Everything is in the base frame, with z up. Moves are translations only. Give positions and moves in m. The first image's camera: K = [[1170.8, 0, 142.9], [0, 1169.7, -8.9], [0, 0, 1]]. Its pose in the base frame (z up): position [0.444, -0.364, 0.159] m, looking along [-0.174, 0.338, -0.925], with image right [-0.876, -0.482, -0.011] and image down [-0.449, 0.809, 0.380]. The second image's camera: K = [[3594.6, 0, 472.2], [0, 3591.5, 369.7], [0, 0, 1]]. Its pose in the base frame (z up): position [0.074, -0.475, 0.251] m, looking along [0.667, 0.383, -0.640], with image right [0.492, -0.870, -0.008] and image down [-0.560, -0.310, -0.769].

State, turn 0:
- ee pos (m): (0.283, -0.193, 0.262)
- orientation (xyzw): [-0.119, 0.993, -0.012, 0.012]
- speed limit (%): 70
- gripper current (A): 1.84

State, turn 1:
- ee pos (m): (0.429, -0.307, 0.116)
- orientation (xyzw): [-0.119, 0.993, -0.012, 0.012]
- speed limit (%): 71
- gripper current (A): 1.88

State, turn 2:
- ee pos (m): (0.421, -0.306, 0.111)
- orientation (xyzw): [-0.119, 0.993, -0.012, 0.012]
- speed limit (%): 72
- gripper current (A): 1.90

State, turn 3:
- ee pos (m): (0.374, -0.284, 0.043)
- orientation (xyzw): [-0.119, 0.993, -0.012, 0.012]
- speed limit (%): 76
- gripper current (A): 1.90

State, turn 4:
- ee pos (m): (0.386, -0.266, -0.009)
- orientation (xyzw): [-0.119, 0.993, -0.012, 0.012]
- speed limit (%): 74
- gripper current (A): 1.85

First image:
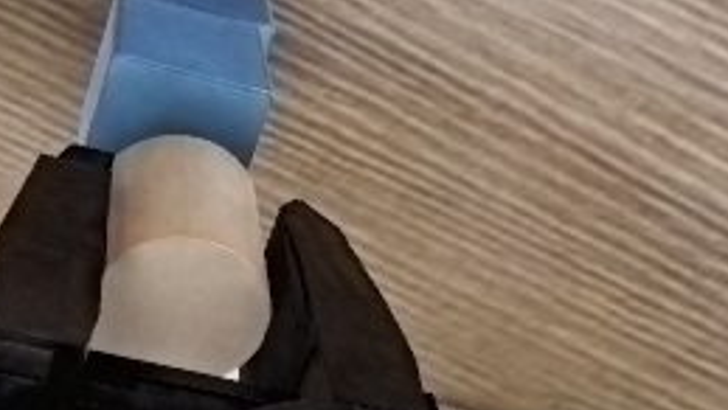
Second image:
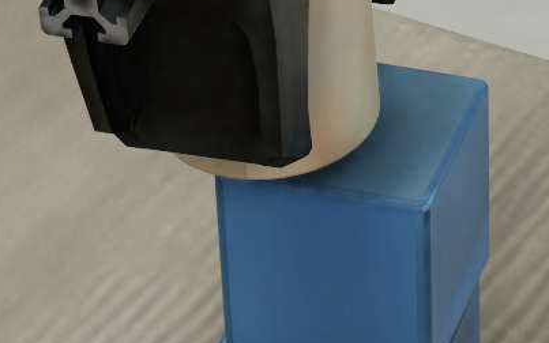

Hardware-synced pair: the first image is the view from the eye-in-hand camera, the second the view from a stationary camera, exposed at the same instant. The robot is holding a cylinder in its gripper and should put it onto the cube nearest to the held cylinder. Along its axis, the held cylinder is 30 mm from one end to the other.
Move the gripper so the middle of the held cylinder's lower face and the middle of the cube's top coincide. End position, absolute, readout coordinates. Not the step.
(0.392, -0.275, -0.011)
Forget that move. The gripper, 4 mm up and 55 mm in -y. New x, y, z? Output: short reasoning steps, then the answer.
Now at (0.386, -0.266, -0.009)
Move by (0.000, -0.055, 0.004)
x: 0.386 + 0.000 = 0.386
y: -0.266 - 0.055 = -0.321
z: -0.009 + 0.004 = -0.005
=> (0.386, -0.321, -0.005)
